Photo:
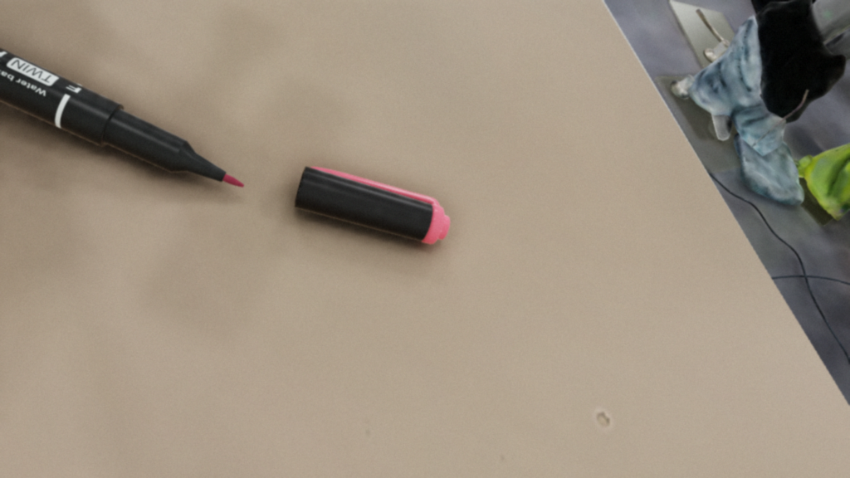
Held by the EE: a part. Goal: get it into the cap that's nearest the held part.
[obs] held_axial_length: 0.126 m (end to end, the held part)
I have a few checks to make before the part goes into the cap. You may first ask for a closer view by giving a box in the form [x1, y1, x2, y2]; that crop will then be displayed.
[130, 60, 360, 290]
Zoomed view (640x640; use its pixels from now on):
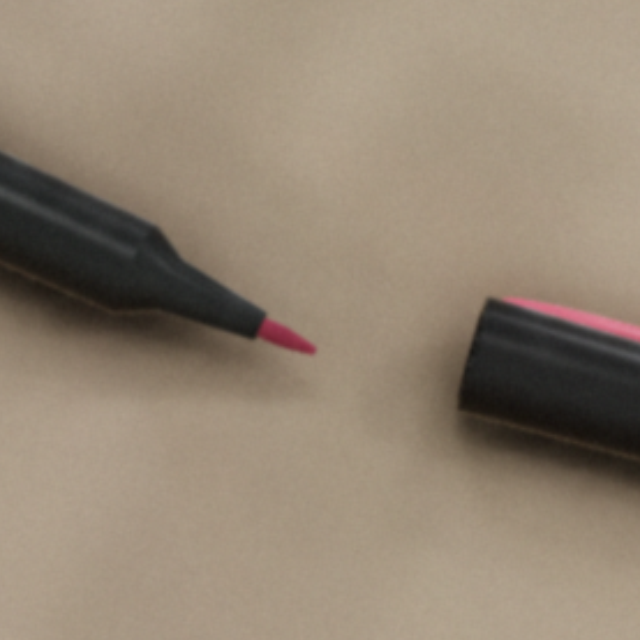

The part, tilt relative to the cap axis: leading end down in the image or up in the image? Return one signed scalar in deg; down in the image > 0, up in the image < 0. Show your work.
Leading end at (316, 352)
20 mm back along its center line: (86, 246)
If it were straight, that would be at (73, 284)
The difference has a component of 40.2 px up in the image
At about 12.01 px/mm, that's 40.2 / 12.01 = 3.3 mm
Its tail end leans asin(3.3 / 20) = 9° that way, so its leading end points down in the image
Answer: +9

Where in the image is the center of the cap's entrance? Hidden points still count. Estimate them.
(471, 353)

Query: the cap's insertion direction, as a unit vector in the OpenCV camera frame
[0.93, 0.26, 0.27]

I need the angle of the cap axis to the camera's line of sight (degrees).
88°

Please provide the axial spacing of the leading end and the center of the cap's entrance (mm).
12.5 mm

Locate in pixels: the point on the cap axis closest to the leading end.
(326, 312)

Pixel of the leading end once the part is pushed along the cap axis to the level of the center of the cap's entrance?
(459, 392)
